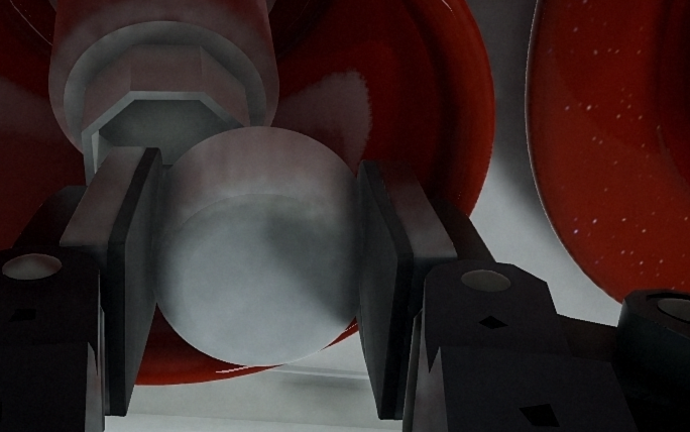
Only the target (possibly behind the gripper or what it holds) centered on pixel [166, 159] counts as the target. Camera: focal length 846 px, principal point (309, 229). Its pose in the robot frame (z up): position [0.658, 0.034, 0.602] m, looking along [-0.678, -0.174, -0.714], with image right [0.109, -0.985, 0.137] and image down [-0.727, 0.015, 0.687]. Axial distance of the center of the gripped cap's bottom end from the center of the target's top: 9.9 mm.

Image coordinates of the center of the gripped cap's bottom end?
(260, 227)
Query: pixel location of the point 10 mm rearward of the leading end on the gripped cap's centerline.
(260, 261)
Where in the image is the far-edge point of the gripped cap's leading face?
(263, 317)
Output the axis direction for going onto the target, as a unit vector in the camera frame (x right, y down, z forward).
[-0.14, -0.69, 0.71]
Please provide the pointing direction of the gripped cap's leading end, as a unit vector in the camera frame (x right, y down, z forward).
[-0.05, -0.47, 0.88]
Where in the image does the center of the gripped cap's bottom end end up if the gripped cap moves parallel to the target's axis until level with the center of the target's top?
(254, 184)
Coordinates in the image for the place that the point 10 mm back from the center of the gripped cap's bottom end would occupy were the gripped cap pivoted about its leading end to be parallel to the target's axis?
(267, 276)
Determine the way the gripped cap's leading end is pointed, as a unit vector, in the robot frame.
[-0.26, -0.11, -0.96]
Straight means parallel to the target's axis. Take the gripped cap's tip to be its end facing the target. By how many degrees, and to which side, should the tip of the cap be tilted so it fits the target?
5° to the left
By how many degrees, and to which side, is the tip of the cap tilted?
5° to the right
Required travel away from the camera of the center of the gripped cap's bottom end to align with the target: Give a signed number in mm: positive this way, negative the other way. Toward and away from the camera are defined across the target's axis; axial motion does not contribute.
-6.3
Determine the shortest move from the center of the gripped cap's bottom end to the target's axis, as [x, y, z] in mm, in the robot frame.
[5.1, 13.6, 0.0]
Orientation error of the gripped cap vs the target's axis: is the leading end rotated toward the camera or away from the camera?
away
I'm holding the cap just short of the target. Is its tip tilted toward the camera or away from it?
Away from the camera.
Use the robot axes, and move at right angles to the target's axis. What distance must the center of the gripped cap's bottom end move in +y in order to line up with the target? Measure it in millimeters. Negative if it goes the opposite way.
13.6
